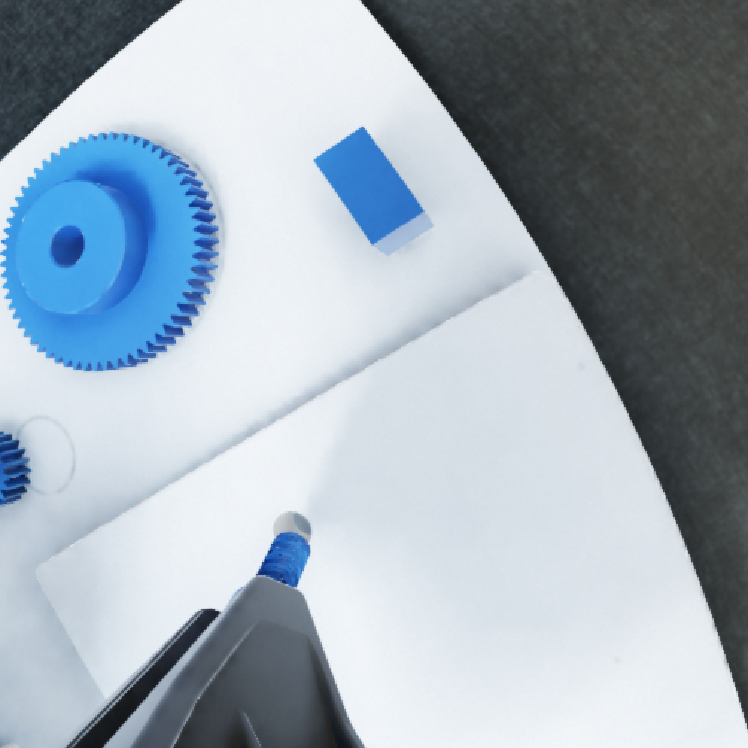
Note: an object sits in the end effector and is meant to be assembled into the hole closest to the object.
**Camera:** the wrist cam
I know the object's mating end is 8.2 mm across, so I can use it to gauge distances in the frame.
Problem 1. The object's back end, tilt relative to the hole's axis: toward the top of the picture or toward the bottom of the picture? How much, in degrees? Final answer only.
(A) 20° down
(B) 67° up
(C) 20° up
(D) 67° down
A

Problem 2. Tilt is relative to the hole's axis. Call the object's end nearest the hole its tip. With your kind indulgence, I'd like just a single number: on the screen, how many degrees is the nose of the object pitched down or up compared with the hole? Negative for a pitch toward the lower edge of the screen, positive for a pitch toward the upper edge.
+20°

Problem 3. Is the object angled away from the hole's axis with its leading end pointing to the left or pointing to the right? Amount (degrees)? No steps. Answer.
3° left
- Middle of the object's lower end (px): (291,547)
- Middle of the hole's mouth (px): (292,531)
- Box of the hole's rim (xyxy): [273, 511, 311, 550]
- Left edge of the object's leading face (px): (273,545)
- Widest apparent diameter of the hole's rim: 40 px
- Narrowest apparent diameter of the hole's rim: 36 px
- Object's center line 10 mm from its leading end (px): (278,576)
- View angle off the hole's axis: 24°
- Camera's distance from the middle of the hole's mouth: 15.4 cm
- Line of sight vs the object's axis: 40°
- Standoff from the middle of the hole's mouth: 10 mm
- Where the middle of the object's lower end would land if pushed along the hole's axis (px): (306,535)
